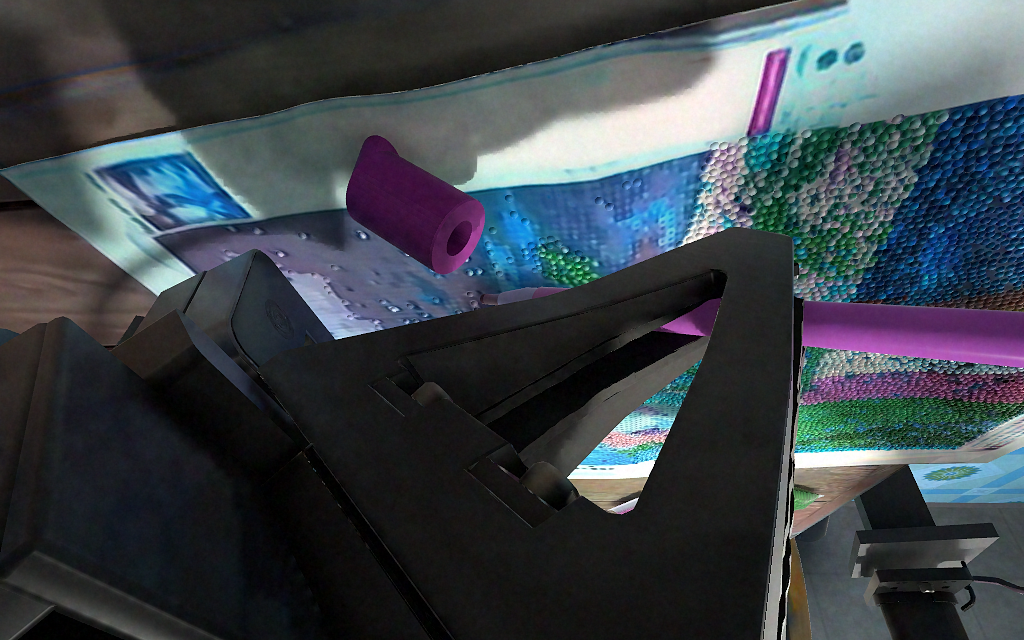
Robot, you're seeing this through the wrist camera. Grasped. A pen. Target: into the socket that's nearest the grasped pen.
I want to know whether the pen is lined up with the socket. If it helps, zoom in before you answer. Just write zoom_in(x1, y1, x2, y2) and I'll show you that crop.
zoom_in(370, 190, 560, 380)
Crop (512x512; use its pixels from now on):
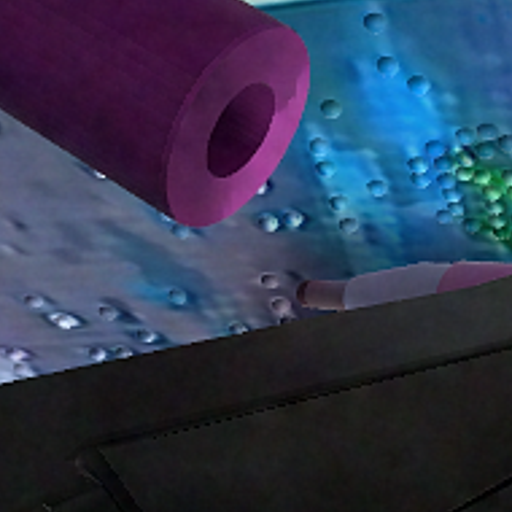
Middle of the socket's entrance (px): [241, 130]
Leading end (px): [303, 292]
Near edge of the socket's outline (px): [220, 114]
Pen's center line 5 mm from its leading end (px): [347, 296]
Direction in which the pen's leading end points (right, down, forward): [-0.80, -0.08, 0.59]
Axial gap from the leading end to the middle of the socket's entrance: 12.7 mm
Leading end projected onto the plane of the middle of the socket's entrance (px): [195, 224]
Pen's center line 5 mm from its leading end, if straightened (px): [348, 321]
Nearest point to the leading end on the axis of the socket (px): [352, 197]

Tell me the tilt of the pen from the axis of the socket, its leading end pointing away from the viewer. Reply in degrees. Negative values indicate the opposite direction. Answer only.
21

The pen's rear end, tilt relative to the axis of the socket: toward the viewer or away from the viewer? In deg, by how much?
Toward, 21°

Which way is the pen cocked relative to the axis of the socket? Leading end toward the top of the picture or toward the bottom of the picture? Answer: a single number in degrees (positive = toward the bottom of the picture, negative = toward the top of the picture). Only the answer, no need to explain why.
22

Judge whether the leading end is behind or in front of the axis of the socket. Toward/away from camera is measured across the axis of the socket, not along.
Behind

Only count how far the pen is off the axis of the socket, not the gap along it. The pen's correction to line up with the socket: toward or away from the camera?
Toward
